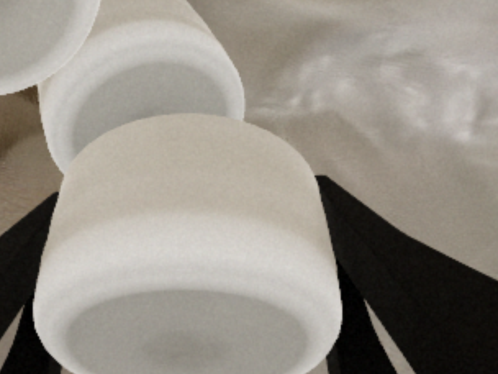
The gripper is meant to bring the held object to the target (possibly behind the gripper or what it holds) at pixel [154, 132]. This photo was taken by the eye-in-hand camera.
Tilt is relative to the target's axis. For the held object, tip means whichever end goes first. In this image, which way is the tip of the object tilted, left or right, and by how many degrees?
Right, 18 degrees

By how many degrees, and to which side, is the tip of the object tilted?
18° to the right
